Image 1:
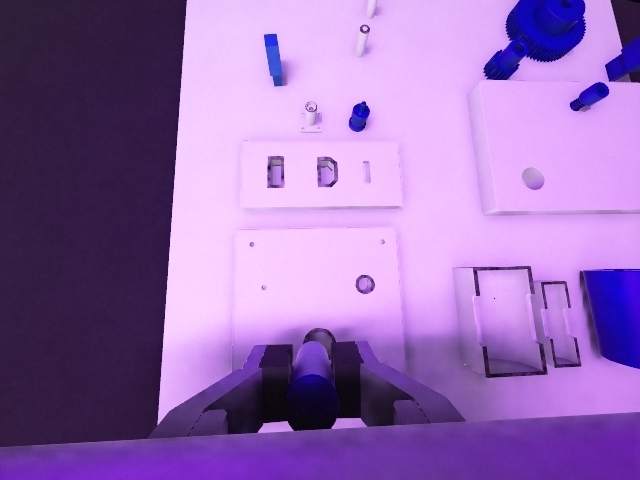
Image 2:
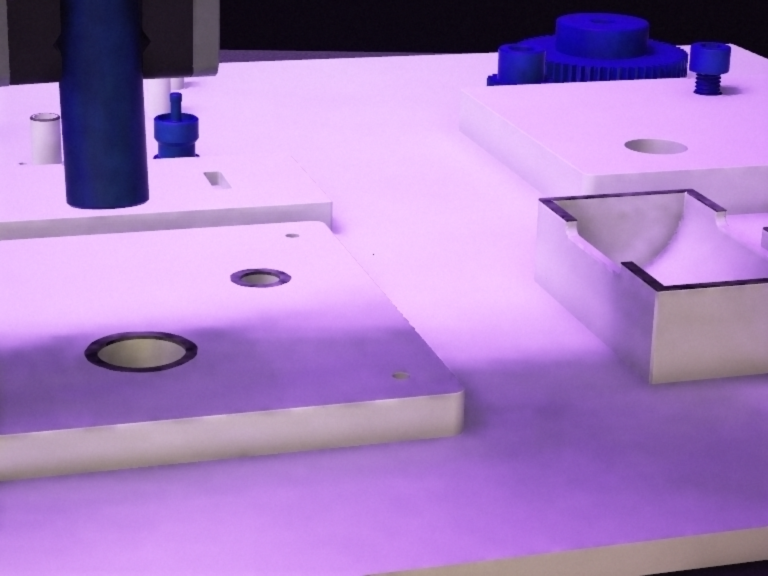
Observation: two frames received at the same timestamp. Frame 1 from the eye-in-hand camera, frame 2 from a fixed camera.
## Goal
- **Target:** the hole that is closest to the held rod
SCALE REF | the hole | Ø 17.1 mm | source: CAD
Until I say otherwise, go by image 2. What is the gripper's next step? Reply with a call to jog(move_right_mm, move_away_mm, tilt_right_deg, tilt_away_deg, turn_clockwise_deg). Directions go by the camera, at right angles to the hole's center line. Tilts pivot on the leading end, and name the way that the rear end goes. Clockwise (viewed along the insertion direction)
jog(5.5, -4.0, 2, -7, 0)

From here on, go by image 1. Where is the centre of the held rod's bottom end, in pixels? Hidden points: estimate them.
(312, 357)

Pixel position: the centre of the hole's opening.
(319, 345)

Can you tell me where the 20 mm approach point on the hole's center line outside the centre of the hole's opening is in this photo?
(321, 359)

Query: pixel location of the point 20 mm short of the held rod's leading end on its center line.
(312, 371)

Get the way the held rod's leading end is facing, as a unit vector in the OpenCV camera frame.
[-0.03, 0.26, 0.97]

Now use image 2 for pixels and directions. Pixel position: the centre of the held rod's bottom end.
(108, 203)

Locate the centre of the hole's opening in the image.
(141, 351)

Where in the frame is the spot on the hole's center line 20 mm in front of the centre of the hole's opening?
(139, 253)

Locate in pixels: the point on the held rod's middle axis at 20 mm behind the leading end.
(102, 98)

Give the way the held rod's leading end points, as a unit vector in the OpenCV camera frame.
[0.02, 0.98, 0.21]

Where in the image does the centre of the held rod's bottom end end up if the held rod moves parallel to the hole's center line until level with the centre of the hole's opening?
(112, 344)

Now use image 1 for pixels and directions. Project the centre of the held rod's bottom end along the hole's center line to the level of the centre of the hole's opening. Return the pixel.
(311, 338)

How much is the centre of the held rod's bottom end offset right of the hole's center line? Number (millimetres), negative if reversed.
-4.7

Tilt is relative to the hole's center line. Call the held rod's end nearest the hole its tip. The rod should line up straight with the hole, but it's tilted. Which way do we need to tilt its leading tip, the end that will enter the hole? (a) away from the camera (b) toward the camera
b

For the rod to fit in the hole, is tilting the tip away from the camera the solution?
No
